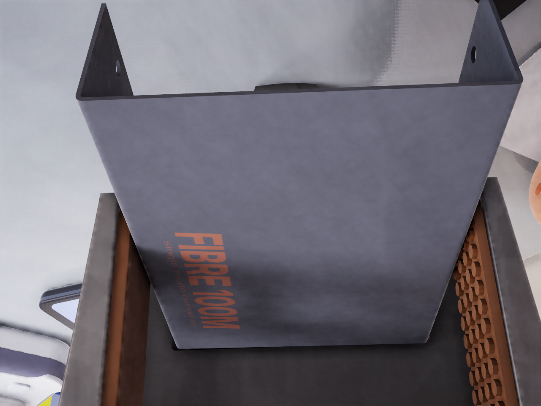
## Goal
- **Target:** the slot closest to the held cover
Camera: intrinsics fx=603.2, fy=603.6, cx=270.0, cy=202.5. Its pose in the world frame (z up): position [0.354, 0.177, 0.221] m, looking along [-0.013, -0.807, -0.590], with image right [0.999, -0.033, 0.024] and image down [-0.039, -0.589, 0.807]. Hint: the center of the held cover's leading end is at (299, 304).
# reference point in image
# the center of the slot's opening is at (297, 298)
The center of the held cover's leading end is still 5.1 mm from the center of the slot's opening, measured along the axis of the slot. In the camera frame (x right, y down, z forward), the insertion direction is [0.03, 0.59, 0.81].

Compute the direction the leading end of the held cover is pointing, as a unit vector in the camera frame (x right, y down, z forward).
[0.05, 0.61, 0.79]
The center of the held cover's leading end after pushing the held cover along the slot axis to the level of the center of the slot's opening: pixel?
(299, 311)
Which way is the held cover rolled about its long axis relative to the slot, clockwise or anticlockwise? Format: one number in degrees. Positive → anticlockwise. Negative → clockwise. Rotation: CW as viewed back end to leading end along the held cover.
-1
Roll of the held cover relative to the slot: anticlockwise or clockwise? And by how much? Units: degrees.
clockwise, 1°
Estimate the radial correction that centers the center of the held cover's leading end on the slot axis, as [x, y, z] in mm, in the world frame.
[-0.3, 0.0, -4.5]
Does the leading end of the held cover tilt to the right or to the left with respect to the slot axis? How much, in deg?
right, 1°
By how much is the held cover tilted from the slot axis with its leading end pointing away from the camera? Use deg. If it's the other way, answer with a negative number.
-1
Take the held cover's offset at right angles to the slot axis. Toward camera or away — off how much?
4.5 mm toward the camera.
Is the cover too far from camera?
No
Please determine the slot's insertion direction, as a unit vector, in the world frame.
[0.00, -1.00, 0.00]
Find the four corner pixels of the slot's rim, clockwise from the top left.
(178, 259), (413, 250), (430, 341), (170, 350)
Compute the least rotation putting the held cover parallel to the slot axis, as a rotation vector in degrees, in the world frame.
[1, 0, -1]
